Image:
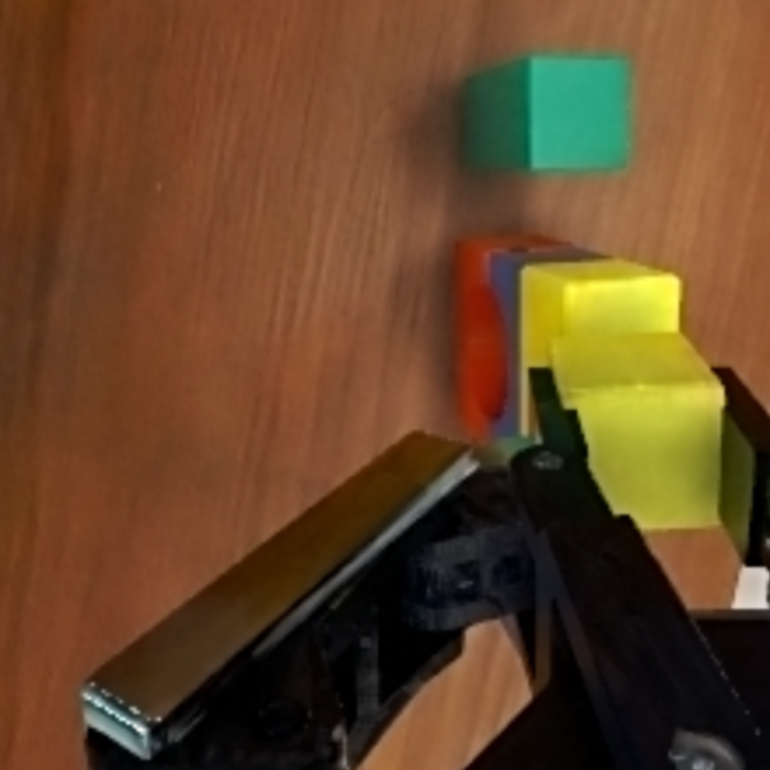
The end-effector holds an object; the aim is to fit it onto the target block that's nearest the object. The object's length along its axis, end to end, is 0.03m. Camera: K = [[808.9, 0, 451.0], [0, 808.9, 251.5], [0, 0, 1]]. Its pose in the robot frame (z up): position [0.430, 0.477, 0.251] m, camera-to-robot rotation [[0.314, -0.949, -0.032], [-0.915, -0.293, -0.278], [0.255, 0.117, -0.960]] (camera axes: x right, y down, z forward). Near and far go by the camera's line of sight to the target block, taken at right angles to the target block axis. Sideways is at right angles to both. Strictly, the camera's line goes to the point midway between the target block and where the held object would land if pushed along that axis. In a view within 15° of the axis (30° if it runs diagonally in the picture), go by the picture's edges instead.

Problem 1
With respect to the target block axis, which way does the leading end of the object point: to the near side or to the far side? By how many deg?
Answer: 9.5 degrees to the far side

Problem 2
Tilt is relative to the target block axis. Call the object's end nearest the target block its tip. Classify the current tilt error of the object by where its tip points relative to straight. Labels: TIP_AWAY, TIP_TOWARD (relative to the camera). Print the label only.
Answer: TIP_AWAY

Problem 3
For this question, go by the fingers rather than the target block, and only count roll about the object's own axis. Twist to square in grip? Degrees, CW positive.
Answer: +2.8°

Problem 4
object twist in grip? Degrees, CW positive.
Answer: -2.8°

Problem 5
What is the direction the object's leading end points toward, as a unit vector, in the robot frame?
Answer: [0.19, -0.22, -0.96]

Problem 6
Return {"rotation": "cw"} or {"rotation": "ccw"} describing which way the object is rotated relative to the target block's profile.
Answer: {"rotation": "ccw"}

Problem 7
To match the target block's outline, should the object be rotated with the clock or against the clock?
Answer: with

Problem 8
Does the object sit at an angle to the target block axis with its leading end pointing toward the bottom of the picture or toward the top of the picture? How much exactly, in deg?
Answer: 13.7 degrees up

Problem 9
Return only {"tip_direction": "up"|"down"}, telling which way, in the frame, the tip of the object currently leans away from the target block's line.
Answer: {"tip_direction": "up"}

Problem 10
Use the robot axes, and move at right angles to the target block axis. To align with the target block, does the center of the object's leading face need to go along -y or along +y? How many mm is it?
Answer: 7.3 mm -y

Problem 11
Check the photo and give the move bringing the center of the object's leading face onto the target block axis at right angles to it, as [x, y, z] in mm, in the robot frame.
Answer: [-3.8, -7.3, 0.0]

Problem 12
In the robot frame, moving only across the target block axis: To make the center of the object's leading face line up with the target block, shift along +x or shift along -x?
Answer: -x

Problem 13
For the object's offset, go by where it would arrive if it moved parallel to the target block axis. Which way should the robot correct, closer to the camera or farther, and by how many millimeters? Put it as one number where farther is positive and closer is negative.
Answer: +8.1 mm

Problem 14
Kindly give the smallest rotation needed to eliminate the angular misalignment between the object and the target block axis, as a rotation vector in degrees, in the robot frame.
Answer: [13, 11, 0]

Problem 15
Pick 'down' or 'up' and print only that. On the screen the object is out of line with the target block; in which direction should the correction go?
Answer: down

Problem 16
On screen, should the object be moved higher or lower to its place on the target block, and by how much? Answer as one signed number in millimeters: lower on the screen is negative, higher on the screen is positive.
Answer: -1.8 mm

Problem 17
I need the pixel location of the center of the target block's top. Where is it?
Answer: (622, 409)

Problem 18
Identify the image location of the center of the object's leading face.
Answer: (615, 395)

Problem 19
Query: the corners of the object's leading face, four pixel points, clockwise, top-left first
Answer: (545, 336), (683, 328), (683, 452), (550, 459)

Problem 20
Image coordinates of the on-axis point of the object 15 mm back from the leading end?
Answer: (629, 425)

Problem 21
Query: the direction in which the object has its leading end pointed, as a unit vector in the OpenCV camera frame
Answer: [0.01, -0.22, 0.97]

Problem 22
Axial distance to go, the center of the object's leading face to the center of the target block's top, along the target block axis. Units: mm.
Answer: 7.6 mm

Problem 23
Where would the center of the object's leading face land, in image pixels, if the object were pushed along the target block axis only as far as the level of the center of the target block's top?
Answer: (600, 385)
